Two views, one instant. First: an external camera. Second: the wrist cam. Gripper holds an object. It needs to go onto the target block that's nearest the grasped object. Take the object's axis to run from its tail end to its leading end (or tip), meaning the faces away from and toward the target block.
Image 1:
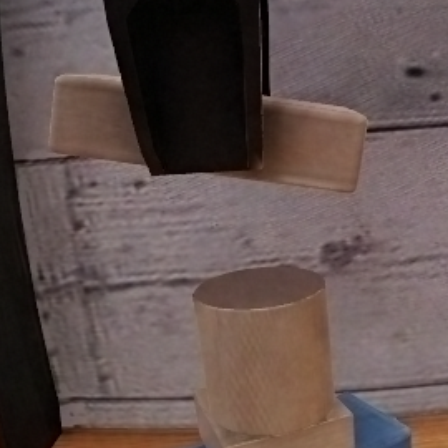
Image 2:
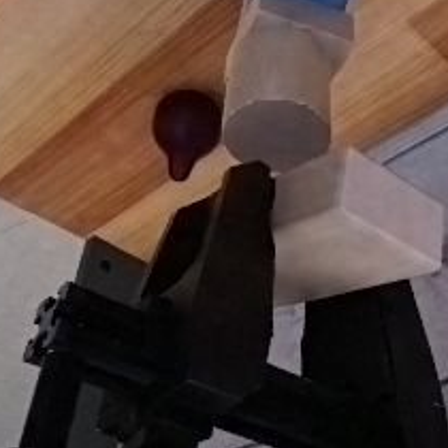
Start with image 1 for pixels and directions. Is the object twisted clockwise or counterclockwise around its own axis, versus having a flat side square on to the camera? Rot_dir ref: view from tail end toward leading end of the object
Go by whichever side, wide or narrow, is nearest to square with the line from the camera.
Clockwise

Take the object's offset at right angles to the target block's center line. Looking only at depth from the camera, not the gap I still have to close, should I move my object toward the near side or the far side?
Toward the near side.

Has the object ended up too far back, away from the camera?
Yes

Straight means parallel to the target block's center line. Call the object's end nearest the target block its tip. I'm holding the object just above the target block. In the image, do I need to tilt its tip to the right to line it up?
Yes

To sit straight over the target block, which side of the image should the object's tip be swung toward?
Right

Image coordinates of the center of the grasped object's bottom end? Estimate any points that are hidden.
[205, 164]

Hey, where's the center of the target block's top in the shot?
[258, 285]

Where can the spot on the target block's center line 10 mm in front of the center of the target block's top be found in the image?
[254, 241]

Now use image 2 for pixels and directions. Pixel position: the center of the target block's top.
[276, 138]

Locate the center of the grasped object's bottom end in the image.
[300, 209]

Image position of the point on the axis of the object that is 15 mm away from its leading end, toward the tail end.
[289, 271]

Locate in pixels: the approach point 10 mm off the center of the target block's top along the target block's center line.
[274, 167]

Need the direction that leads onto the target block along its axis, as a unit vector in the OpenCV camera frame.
[0.04, -0.70, 0.71]

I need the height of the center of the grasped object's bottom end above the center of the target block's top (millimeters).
27 mm

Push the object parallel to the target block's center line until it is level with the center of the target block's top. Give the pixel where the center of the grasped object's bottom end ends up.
[301, 124]

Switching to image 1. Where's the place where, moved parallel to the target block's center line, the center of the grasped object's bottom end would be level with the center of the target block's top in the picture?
[220, 286]
